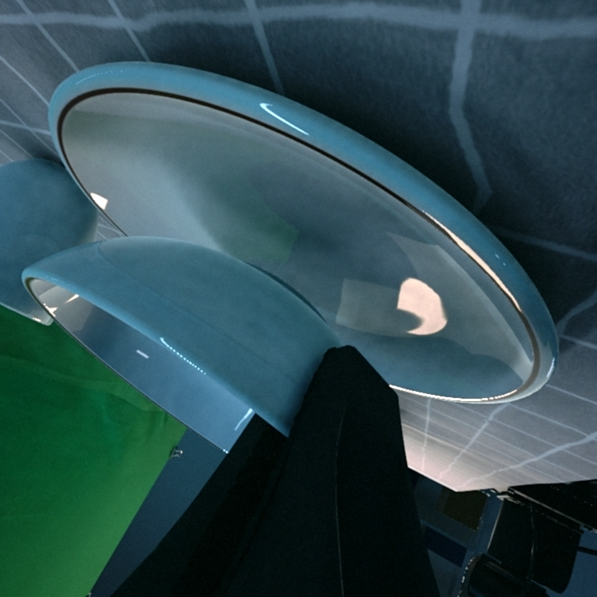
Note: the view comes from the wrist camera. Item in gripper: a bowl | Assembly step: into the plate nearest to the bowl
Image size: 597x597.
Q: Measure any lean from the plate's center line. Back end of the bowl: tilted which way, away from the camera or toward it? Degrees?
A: Toward the camera, 10.3°
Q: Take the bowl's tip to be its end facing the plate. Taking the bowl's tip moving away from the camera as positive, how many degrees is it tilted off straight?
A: 10.3°
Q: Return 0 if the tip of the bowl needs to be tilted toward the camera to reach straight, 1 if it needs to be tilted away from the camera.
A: 0
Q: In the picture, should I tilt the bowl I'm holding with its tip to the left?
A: Yes
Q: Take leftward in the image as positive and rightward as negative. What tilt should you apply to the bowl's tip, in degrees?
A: 6.5°
